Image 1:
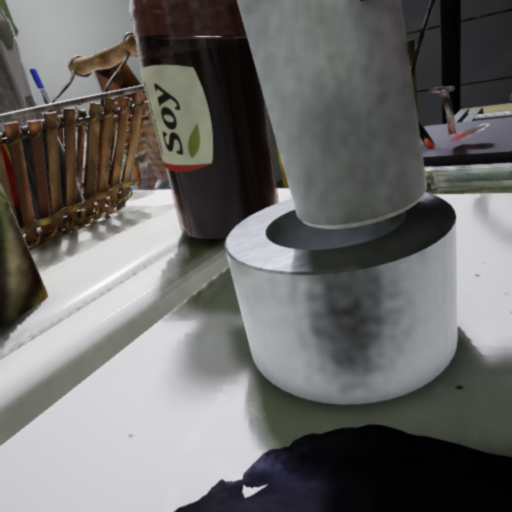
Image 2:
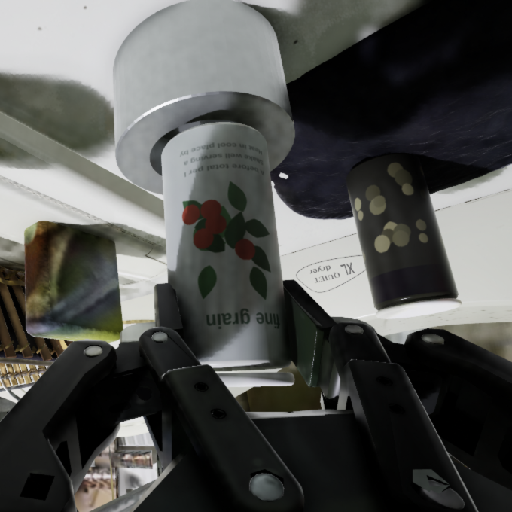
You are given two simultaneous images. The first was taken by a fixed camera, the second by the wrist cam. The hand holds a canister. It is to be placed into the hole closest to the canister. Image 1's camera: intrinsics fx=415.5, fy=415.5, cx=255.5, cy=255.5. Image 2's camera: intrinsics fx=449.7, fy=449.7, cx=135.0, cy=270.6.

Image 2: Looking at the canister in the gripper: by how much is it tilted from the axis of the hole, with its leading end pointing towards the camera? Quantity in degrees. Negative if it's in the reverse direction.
5

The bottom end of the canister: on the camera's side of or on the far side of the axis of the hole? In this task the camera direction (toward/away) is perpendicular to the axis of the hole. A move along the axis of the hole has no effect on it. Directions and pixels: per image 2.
Camera's side

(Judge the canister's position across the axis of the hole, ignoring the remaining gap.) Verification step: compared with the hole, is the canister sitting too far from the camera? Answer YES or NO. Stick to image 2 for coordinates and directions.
NO

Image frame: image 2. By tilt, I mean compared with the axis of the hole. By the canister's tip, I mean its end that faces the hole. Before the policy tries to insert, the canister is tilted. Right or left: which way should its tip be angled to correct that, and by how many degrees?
Left, 3 degrees

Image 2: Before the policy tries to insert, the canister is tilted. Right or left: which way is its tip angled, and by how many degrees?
Right, 3 degrees
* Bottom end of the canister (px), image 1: (360, 204)
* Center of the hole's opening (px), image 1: (332, 220)
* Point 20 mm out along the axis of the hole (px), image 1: (324, 161)
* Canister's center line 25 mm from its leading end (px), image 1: (344, 129)
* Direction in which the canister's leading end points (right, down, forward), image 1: [0.30, 0.87, 0.38]
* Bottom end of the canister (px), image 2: (212, 148)
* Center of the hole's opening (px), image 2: (203, 154)
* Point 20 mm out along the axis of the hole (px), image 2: (207, 196)
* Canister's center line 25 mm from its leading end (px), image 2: (216, 207)
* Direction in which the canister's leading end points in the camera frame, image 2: [-0.02, -0.97, 0.24]
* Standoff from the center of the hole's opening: 4 mm
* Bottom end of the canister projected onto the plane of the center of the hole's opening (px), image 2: (212, 140)
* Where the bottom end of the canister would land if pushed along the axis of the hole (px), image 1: (361, 214)
